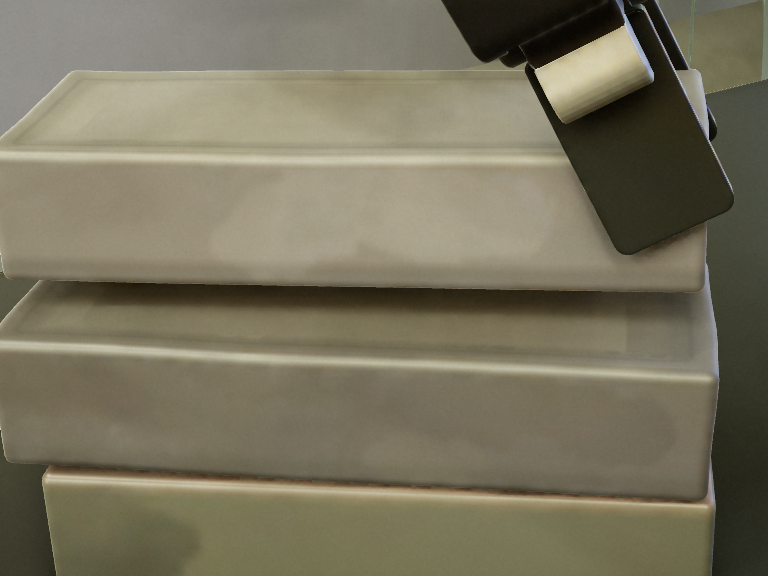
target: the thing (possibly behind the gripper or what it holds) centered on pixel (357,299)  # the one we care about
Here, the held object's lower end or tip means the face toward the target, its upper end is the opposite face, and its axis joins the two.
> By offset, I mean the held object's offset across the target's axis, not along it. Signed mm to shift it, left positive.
1.7 mm
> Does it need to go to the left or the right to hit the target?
left
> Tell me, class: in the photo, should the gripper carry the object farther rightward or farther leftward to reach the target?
It should carry it farther leftward.
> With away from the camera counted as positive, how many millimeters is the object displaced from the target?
12.8 mm
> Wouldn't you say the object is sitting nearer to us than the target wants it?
No
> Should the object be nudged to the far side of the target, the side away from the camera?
No
